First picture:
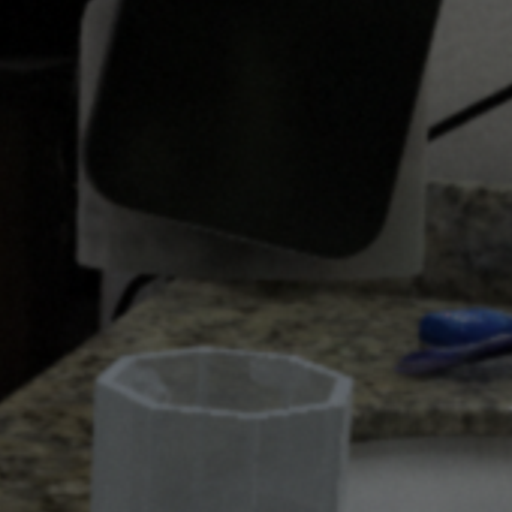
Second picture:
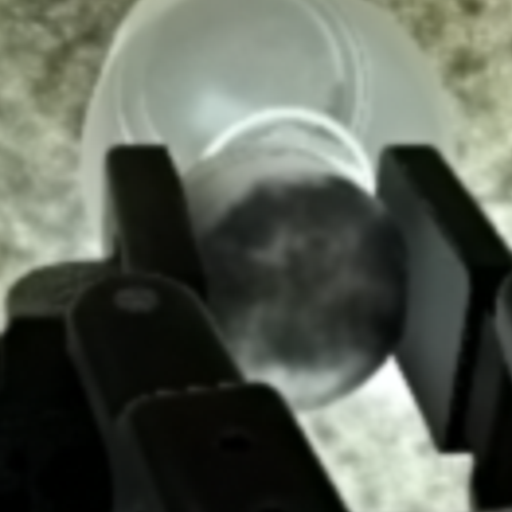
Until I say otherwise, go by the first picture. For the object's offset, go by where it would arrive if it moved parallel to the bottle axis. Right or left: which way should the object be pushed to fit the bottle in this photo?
It should be pushed to the left.

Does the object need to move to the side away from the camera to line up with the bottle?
Yes

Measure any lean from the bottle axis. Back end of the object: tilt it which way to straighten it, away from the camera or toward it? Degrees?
Toward the camera, 7°
